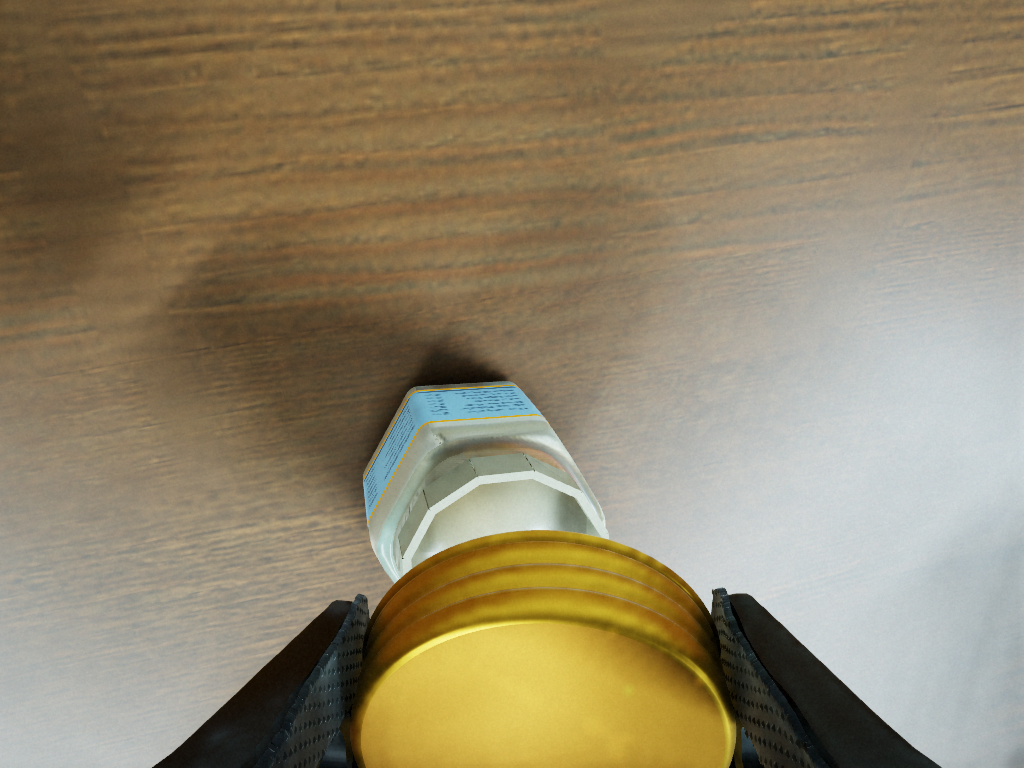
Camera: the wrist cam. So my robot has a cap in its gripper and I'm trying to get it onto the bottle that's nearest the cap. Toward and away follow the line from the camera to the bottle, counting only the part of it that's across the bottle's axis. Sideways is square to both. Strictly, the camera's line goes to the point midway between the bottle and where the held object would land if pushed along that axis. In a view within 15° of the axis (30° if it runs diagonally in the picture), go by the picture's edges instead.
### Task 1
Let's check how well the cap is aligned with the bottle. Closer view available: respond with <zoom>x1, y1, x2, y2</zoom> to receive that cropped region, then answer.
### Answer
<zoom>210, 198, 780, 768</zoom>
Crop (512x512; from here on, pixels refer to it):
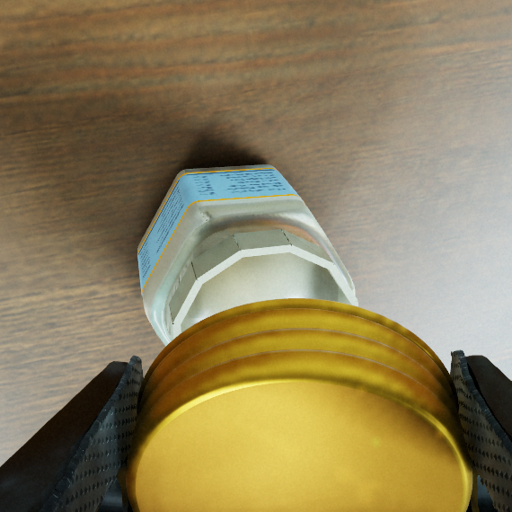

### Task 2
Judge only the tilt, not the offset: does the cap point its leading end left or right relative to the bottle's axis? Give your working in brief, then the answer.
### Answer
Leading end at (297, 420)
10 mm back along its center line: (297, 488)
If it were straight, that would be at (318, 471)
The difference has a component of 25.9 px left
At about 8.68 px/mm, that's 25.9 / 8.68 = 3.0 mm
Its back end leans asin(3.0 / 10) = 17° that way, so its leading end points right
=> Right

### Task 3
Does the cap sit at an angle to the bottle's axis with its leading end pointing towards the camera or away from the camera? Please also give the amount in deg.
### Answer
8 deg towards

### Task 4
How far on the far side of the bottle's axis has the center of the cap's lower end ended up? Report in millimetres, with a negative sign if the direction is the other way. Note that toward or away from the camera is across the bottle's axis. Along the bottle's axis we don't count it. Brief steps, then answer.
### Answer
Leading end at (297, 420), bottle at (268, 334)
Gap along the axis ≈ 37.3 mm
Pushed straight on, it lands at (244, 294)
Its miss has a component of 46.3 px towards the camera
Scale that way ≈ 4.9 px/mm
Offset = 46.3 / 4.9 = 9.4 mm
=> -9.4

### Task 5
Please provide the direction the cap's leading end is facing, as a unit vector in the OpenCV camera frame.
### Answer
[0.02, -0.49, 0.87]

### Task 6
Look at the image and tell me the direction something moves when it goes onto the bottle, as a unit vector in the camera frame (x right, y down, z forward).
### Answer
[-0.22, -0.26, 0.94]
